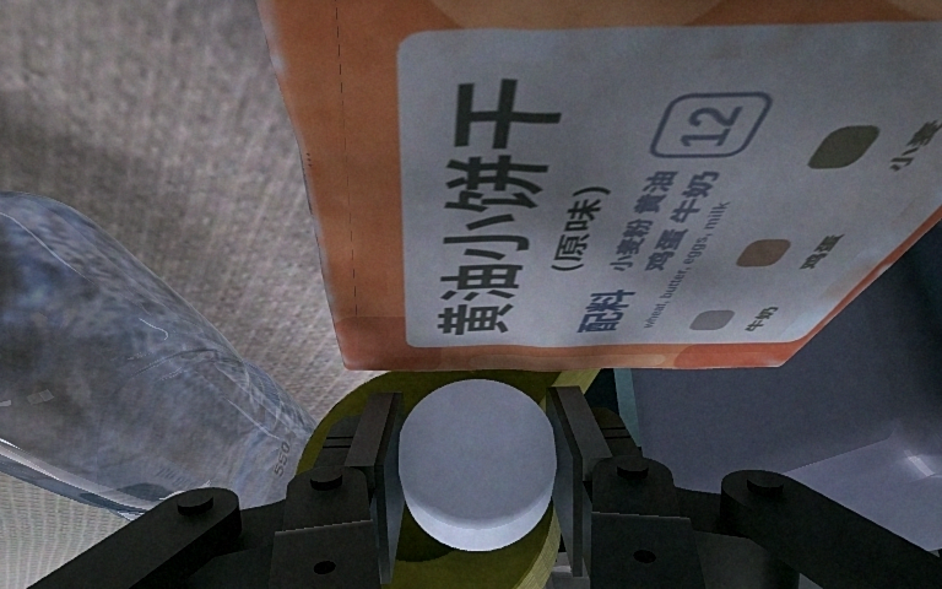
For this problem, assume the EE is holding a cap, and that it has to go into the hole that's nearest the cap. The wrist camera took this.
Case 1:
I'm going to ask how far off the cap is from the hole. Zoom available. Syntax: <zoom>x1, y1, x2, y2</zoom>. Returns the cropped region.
<zoom>200, 99, 690, 589</zoom>
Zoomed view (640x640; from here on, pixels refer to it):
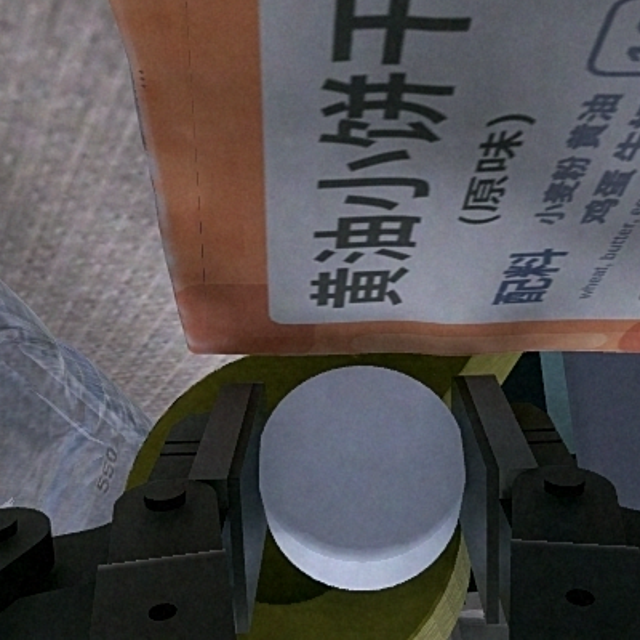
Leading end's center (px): (362,494)
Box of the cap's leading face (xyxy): [264, 407, 460, 593]
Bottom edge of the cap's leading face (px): (362,593)
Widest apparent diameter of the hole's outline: 190 px
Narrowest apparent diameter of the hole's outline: 175 px
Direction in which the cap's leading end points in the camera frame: [0.02, 0.61, 0.79]
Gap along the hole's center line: 13.6 mm
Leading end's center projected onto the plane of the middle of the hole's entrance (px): (373,515)
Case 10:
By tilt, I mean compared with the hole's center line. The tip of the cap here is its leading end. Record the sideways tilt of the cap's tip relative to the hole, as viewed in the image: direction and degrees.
Left, 8°
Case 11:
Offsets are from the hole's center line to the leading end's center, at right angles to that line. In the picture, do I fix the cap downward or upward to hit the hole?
Fix it upward in the picture.
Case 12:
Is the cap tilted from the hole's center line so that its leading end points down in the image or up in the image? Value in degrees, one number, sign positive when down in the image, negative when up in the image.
+8
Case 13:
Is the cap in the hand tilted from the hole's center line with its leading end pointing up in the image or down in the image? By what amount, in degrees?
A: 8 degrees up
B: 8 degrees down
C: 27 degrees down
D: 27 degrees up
B
